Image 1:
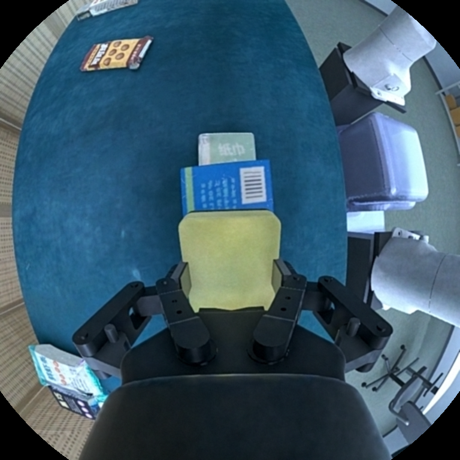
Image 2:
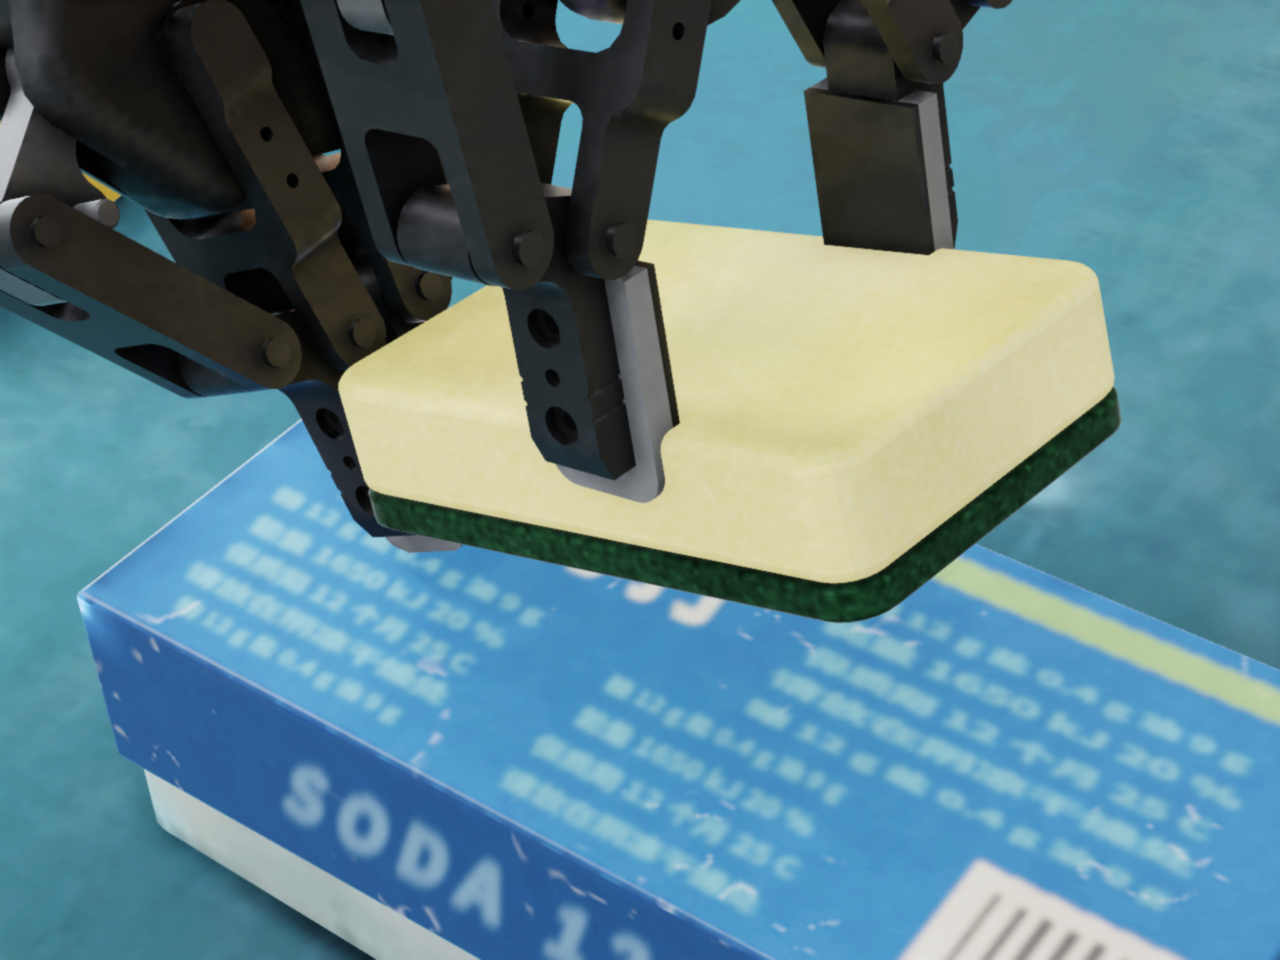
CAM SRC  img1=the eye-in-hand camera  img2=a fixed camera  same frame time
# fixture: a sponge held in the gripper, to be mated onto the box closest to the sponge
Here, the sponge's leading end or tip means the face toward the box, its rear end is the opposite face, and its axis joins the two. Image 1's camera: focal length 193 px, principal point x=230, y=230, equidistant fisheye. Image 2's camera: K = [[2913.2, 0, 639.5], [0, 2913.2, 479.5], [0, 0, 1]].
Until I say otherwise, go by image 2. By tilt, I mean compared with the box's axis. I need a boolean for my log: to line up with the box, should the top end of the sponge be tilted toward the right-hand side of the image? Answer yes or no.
yes

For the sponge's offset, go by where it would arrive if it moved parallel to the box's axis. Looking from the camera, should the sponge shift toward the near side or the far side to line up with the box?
Near side

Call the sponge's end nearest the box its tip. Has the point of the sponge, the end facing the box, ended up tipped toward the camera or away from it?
Toward the camera

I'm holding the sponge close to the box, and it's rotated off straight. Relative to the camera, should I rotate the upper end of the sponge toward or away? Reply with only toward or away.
toward

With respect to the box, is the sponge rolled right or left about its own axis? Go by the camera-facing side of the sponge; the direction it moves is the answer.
Left

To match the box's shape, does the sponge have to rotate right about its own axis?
Yes
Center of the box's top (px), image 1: x=233, y=259
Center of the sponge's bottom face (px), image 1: x=231, y=268
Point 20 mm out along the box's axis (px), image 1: x=235, y=264
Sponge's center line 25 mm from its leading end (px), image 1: x=231, y=284
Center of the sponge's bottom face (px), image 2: x=737, y=471
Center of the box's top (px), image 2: x=724, y=663
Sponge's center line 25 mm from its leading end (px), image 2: x=706, y=333
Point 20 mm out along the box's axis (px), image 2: x=718, y=576
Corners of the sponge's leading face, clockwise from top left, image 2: x=357, y=524, x=636, y=345, x=1141, y=414, x=866, y=633
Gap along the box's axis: 38.3 mm
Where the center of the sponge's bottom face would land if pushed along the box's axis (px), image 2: x=748, y=643
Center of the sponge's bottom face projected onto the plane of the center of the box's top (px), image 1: x=227, y=260
